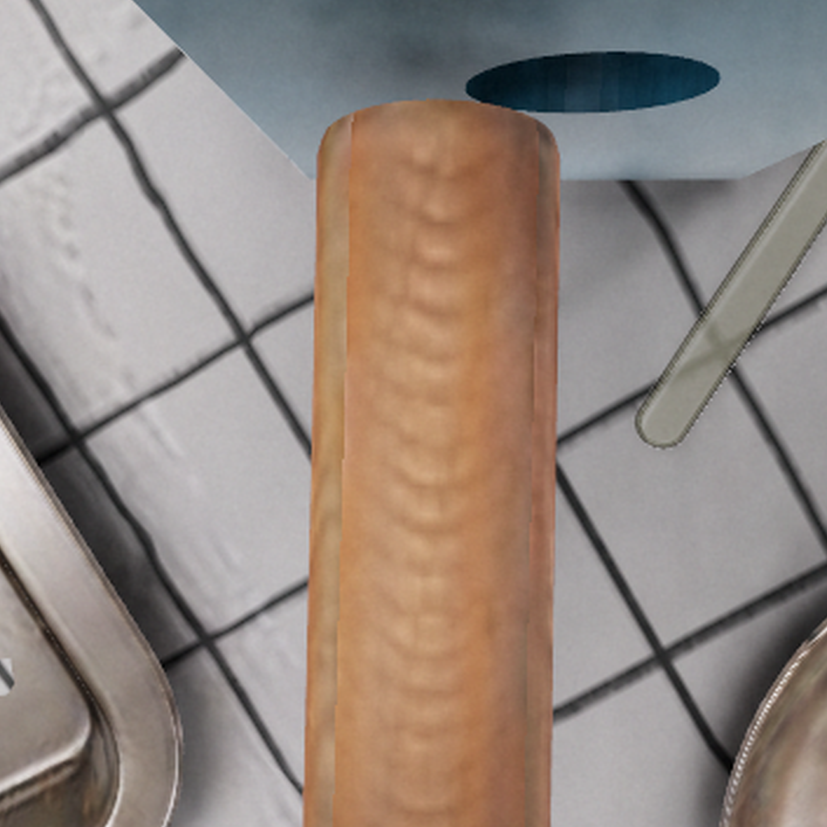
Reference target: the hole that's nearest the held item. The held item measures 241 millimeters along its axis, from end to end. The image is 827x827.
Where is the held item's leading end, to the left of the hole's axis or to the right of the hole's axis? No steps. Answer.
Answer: Left
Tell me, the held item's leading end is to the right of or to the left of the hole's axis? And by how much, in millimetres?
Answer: Left, 16 mm
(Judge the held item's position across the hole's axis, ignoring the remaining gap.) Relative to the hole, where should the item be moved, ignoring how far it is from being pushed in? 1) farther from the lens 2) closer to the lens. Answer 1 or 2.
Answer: 1
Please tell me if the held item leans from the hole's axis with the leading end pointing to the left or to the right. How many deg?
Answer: 0°
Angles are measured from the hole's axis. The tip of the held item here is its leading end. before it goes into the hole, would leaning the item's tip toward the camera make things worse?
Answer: no
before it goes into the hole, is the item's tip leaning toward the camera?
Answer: no
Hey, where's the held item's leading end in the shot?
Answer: (438, 138)
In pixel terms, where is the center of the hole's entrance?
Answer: (590, 86)
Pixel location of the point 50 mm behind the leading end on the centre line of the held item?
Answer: (427, 608)
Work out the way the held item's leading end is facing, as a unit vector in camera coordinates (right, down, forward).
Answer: [0.02, -1.00, -0.01]
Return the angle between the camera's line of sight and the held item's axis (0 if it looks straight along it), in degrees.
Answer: 70°
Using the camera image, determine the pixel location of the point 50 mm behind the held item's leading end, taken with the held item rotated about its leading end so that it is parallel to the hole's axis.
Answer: (430, 591)
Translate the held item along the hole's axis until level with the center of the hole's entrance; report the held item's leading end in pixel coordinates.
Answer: (438, 82)
